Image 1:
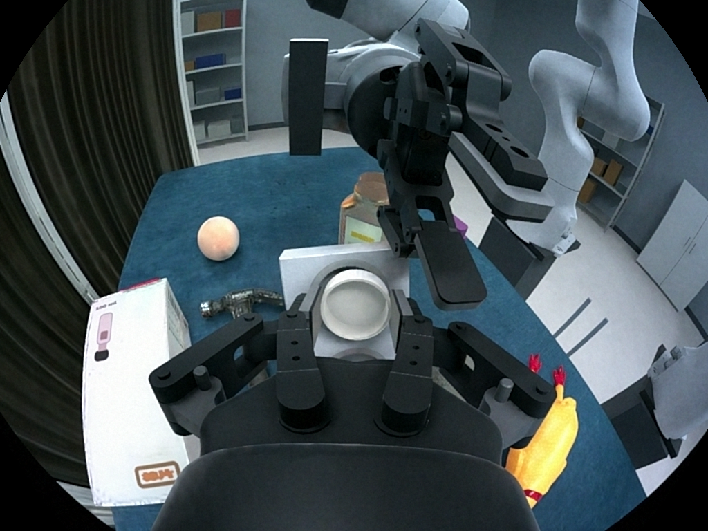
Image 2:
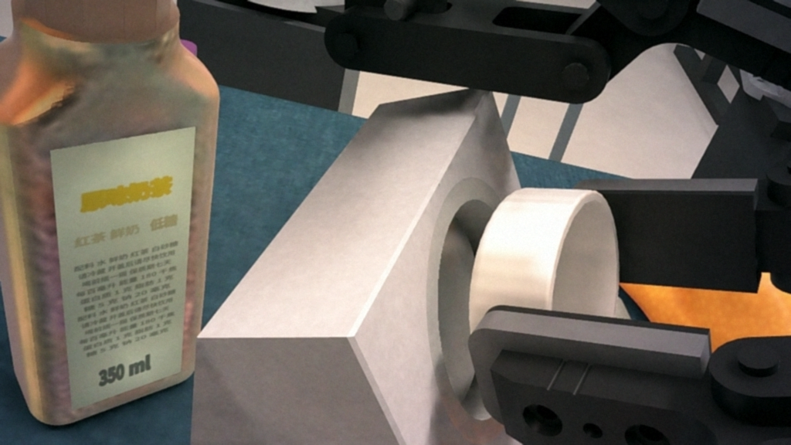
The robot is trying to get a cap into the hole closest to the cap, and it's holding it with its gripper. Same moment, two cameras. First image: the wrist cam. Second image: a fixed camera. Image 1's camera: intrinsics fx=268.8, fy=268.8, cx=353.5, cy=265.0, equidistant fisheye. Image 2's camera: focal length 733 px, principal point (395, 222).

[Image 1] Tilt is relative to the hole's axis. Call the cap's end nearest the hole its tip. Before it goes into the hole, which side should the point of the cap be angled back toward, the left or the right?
It should be angled back toward the left.

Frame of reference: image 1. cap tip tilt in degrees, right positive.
10

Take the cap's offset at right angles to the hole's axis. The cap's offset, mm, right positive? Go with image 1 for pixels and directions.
3.9 mm

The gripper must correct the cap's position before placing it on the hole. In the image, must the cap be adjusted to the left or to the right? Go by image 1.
To the left

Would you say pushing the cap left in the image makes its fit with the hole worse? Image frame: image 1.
No

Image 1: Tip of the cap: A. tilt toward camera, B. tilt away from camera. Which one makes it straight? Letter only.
B

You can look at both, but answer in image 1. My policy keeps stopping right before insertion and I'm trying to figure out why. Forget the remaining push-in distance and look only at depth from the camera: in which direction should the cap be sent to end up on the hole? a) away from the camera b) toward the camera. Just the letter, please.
a
